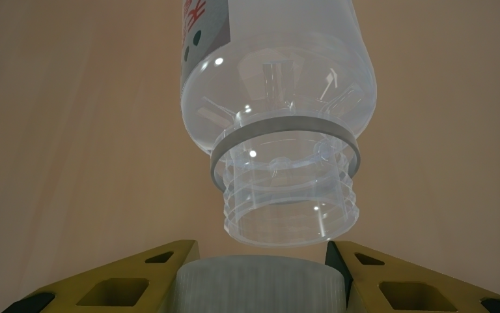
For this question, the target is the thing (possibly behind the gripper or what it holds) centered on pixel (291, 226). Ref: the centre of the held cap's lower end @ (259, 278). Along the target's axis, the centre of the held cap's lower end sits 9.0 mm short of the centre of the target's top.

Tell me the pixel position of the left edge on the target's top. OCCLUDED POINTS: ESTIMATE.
(224, 232)

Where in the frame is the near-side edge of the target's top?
(291, 197)

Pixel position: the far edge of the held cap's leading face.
(264, 295)

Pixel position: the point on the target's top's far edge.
(290, 248)

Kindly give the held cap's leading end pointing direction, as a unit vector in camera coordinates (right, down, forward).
[0.04, -0.85, 0.52]

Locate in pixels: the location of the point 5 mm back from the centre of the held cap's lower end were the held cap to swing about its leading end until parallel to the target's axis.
(261, 303)

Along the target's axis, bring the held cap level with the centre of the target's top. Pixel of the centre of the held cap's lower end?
(257, 238)

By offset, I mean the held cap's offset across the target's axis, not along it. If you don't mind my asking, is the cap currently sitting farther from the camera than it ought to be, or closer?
farther

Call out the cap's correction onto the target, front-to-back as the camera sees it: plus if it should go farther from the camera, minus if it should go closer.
-5.0 mm

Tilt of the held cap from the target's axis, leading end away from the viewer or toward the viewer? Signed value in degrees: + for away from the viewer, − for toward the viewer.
-1

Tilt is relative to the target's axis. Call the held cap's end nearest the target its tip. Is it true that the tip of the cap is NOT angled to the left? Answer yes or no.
yes
